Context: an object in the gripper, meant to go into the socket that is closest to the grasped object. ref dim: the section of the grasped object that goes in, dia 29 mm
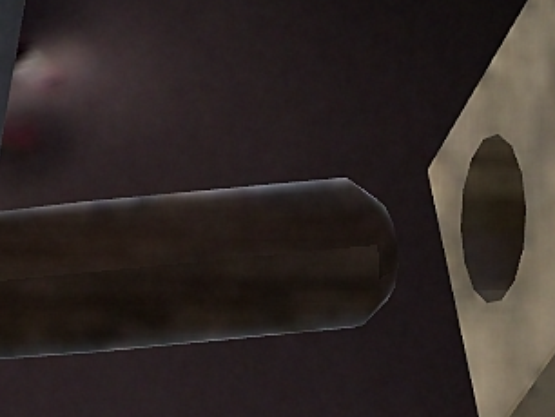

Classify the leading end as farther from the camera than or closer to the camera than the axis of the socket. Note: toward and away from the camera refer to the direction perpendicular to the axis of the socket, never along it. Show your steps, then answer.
Leading end at [376, 250], socket at [492, 218]
Gap along the axis ≈ 19.5 mm
Pushed straight in, it lands at [470, 252]
Its miss has a component of 21.1 px farther from the camera
Scale that way ≈ 1.98 px/mm
Offset = 21.1 / 1.98 = 10.7 mm
=> Farther

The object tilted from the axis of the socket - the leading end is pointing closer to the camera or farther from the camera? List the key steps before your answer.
If it were straight, the object would be seen about 70° from end-on
It's seen about 66° from end-on
Its rear end leans 70 - 66 = 4° closer to the camera, so its leading end points farther from the camera
=> Farther

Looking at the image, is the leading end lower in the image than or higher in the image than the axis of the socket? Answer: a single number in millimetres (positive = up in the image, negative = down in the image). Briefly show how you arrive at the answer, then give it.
Leading end at [376, 250], socket at [492, 218]
Gap along the axis ≈ 19.5 mm
Pushed straight in, it lands at [470, 252]
Its miss has a component of 33.7 px down in the image
Scale that way ≈ 5.18 px/mm
Offset = 33.7 / 5.18 = 6.5 mm
=> -6.5

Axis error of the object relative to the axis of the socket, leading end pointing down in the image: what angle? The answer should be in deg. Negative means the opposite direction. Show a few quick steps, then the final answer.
Leading end at [376, 250]
50 mm back along its center line: [129, 273]
If it were straight, that would be at [124, 244]
The difference has a component of 27.9 px down in the image
At about 5.4 px/mm, that's 27.9 / 5.4 = 5.2 mm
Its rear end leans asin(5.2 / 50) = 6° that way, so its leading end points up in the image
=> -6

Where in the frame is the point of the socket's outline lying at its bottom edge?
[490, 303]

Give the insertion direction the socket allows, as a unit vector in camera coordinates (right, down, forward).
[0.92, 0.03, 0.38]

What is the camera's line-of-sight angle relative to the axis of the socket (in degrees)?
67°

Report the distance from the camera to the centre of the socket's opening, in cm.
55.3 cm

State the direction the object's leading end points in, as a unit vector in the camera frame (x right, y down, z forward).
[0.90, -0.08, 0.43]

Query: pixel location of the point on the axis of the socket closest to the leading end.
[397, 216]
